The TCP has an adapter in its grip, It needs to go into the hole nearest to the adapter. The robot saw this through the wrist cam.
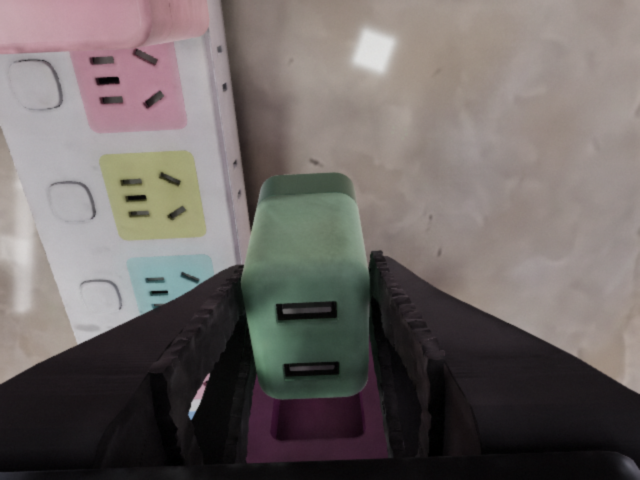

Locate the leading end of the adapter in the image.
[314, 336]

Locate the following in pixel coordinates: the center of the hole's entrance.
[317, 381]

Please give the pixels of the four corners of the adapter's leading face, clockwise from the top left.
[279, 289], [349, 286], [360, 400], [268, 404]

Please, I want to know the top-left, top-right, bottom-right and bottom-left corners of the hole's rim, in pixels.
[280, 339], [354, 335], [366, 437], [269, 441]

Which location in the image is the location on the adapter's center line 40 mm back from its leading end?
[305, 216]

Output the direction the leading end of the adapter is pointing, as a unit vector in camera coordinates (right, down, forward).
[0.05, 0.84, 0.54]

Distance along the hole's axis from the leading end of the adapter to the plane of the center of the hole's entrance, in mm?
26 mm

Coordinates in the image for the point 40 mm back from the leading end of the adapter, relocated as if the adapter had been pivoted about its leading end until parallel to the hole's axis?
[304, 207]

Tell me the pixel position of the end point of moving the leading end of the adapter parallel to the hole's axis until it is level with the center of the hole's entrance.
[319, 404]

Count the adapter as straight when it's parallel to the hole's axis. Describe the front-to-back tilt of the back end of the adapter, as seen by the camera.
Leaning toward the camera

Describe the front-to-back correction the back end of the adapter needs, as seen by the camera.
Leaning away from the camera

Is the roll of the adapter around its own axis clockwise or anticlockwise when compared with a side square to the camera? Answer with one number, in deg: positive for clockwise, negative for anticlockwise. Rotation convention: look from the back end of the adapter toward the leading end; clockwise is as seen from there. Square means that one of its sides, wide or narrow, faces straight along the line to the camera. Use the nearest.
3

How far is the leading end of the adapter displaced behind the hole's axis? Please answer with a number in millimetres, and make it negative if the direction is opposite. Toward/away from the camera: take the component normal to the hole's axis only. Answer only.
-10

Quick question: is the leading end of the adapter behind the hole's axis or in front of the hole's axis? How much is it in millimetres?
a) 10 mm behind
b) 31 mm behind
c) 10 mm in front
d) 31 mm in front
c
